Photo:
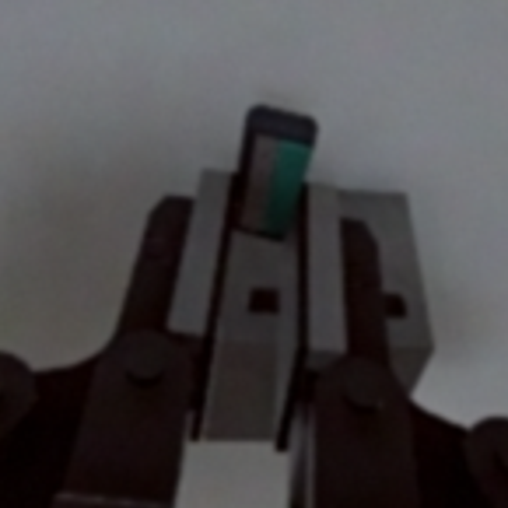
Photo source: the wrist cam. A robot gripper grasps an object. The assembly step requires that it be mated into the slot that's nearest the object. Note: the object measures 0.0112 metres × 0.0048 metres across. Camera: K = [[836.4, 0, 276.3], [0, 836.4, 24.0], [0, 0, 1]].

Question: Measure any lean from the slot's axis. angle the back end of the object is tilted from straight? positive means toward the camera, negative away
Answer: +11°
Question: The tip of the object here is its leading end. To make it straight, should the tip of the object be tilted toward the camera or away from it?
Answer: The tip should be tilted 11° toward the camera.
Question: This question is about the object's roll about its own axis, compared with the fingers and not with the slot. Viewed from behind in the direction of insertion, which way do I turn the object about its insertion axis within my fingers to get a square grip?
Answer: Anticlockwise
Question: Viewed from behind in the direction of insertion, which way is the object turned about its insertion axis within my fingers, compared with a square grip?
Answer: Clockwise
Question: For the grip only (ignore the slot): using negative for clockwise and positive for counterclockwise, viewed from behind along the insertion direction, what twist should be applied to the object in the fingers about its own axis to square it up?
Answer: 7°
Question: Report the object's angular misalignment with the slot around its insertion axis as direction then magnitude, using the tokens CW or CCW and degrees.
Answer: CW 13
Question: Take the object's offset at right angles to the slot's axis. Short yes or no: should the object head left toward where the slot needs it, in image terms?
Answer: No
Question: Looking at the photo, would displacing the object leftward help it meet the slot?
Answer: No
